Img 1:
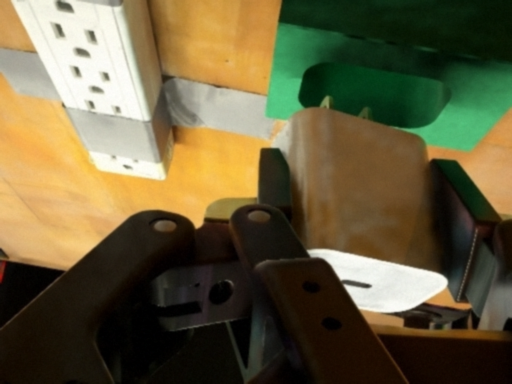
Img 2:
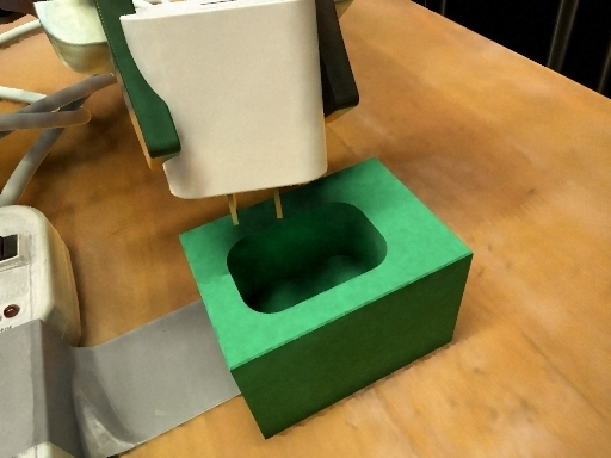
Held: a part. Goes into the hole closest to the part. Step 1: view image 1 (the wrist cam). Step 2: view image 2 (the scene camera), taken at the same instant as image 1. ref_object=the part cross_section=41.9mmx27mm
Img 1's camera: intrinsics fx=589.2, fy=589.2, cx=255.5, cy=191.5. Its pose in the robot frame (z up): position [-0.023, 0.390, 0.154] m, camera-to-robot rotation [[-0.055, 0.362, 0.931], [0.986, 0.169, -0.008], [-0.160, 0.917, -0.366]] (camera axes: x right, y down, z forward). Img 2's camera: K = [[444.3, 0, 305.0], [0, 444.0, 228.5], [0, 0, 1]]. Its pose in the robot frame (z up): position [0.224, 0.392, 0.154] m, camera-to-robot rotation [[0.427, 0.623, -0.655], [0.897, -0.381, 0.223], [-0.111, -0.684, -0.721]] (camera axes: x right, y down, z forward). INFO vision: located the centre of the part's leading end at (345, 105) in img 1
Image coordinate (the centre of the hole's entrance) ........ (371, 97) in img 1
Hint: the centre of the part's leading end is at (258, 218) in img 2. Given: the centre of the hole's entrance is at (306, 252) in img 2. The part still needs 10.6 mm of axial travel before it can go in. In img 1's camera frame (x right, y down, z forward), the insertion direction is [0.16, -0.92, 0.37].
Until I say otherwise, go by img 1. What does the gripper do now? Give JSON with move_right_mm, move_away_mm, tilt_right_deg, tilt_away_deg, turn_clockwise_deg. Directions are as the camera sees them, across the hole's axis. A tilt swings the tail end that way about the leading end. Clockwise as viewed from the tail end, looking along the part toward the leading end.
{"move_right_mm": 7.8, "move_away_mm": 11.6, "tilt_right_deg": -8, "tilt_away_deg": 11, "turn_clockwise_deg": -17}
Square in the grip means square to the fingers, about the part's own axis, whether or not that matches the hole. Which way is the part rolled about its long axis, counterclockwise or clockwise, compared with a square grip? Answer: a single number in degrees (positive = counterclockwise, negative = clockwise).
-18
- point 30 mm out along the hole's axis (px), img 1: (362, 183)
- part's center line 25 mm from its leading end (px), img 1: (349, 174)
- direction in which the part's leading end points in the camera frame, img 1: [0.03, -0.84, 0.55]
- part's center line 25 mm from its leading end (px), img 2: (243, 139)
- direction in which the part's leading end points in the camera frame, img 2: [0.09, 0.83, 0.54]
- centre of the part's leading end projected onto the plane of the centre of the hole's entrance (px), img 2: (264, 242)
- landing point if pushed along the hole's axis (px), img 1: (348, 75)
